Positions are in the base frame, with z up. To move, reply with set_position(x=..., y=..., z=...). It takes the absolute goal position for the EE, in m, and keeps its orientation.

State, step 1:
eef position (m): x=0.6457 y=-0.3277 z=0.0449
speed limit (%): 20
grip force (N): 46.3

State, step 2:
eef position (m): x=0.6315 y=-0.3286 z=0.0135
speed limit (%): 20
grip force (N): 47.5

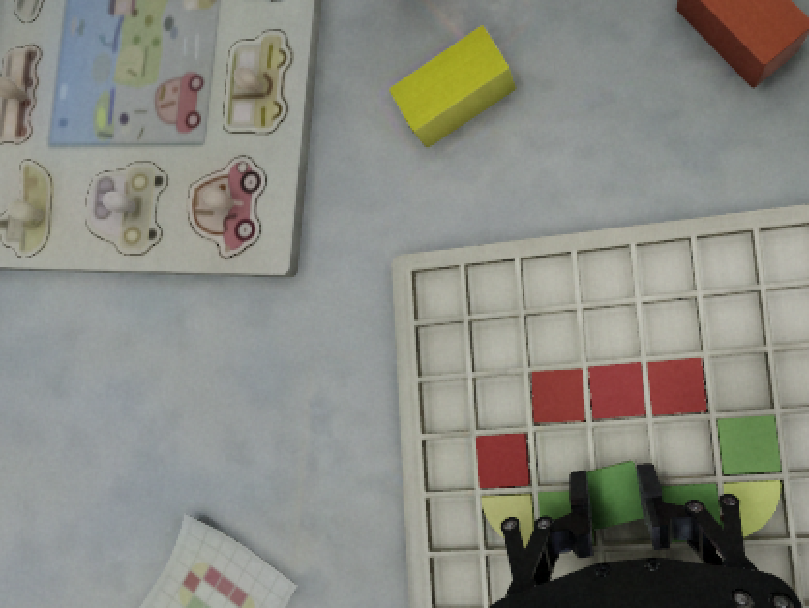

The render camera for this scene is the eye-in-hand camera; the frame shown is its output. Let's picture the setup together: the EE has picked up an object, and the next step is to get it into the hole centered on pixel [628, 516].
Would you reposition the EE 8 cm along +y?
set_position(x=0.6315, y=-0.2486, z=0.0135)
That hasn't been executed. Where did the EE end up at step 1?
x=0.6457 y=-0.3277 z=0.0449
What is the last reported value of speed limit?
20%
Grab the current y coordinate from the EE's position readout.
-0.3286 m
